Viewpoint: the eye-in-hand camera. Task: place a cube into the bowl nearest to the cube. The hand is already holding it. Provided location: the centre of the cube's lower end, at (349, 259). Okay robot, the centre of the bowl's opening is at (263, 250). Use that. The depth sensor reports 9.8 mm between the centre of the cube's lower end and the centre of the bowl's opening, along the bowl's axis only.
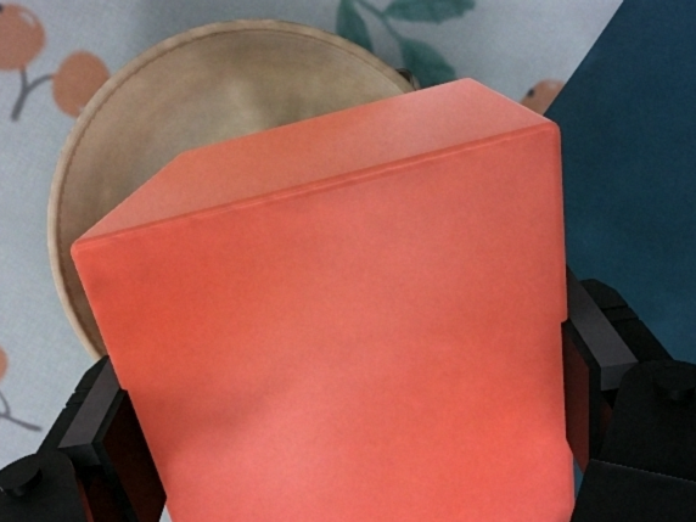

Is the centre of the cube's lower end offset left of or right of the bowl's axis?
Right
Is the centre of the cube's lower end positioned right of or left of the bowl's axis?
Right
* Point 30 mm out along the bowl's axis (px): (245, 271)
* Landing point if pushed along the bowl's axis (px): (349, 253)
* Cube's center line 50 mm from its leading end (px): (350, 354)
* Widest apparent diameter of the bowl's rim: 416 px
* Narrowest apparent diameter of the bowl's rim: 403 px
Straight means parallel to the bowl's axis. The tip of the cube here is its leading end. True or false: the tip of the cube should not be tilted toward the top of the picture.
True
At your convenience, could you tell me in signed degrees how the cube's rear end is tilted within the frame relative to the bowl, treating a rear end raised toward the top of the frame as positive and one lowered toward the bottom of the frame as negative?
-11°
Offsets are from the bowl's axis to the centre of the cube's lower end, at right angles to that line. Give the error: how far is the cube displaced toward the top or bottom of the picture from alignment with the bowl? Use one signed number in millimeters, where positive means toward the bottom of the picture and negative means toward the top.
+0.8 mm
